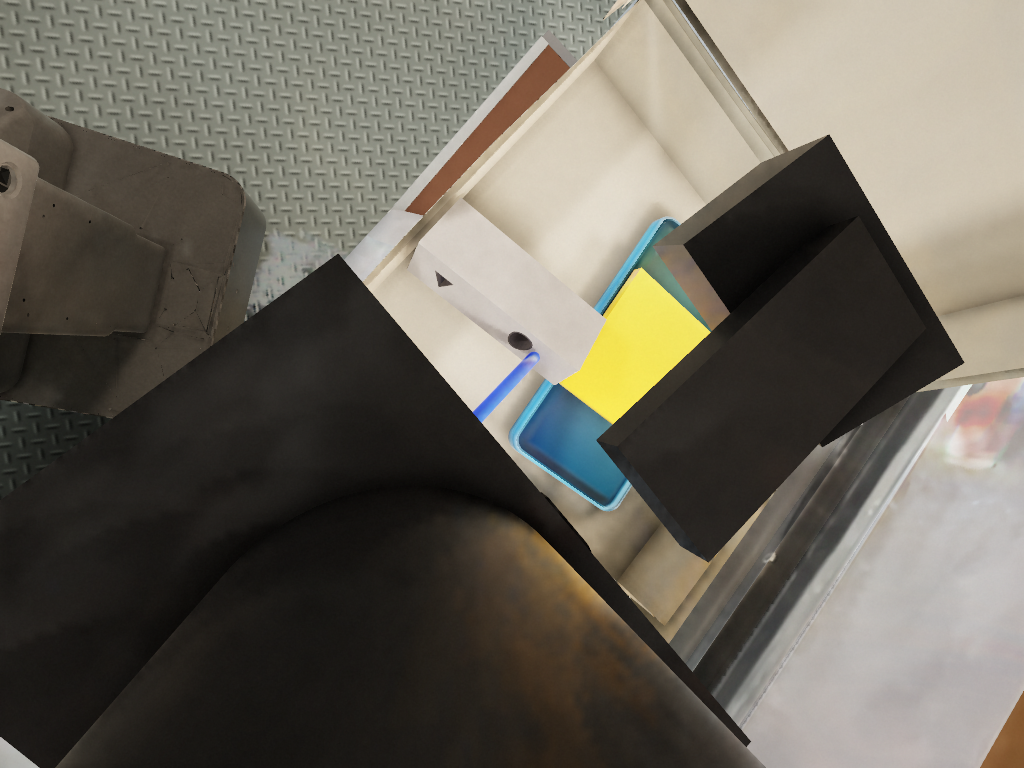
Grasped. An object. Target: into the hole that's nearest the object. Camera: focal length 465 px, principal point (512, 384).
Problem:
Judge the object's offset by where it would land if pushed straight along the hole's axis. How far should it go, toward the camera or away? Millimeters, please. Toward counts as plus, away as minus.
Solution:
+1.3 mm

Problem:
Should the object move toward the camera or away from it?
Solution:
toward

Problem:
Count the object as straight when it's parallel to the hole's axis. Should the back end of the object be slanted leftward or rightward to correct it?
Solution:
It should be slanted rightward.

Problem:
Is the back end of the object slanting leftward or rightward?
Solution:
It slants leftward.

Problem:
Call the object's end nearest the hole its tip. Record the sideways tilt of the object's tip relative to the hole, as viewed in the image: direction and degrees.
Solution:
Right, 9.0°

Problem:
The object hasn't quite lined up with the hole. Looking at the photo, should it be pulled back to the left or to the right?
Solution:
It should be pulled back to the left.

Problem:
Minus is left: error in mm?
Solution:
9.7 mm

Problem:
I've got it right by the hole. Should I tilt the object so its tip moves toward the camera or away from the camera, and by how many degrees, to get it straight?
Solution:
Tip toward the camera, 8.6°
